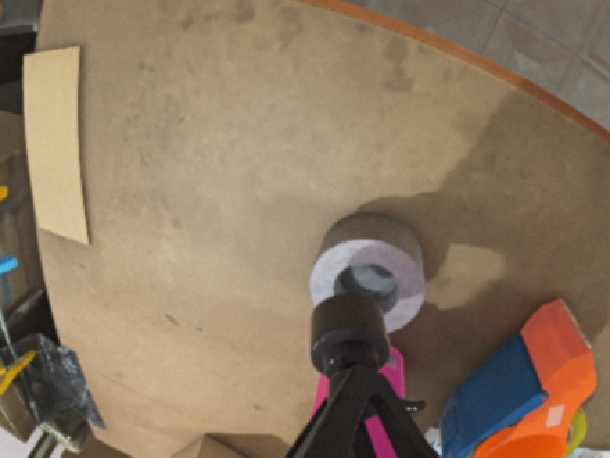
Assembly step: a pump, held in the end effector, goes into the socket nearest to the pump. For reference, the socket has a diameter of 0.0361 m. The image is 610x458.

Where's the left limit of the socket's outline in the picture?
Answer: [333, 287]
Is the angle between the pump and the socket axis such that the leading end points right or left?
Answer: Left
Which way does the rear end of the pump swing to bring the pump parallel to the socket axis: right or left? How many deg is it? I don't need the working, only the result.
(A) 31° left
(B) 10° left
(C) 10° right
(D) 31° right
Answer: B
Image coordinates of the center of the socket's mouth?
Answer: [366, 291]
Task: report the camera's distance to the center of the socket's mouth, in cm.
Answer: 20.1 cm
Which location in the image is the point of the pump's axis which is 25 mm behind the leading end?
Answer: [350, 362]
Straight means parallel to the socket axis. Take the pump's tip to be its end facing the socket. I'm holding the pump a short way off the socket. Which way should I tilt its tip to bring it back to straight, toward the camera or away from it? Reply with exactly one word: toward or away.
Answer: away
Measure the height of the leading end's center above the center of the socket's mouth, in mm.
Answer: 29.1 mm
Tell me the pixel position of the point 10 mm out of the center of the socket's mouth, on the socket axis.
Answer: [365, 302]
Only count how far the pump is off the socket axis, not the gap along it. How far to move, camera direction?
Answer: 1.4 mm away from the camera.
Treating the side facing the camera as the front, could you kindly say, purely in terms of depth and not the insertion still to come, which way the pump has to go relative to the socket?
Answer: Toward the back
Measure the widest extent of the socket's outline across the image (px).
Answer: 67 px
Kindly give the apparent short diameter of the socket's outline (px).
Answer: 55 px
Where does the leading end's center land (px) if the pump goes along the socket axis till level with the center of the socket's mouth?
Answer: [352, 287]
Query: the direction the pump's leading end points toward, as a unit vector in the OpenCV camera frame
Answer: [-0.11, -0.59, 0.80]
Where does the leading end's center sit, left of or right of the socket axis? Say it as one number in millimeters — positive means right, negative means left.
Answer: -7.4
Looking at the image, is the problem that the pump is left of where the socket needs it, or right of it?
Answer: It's left of it.
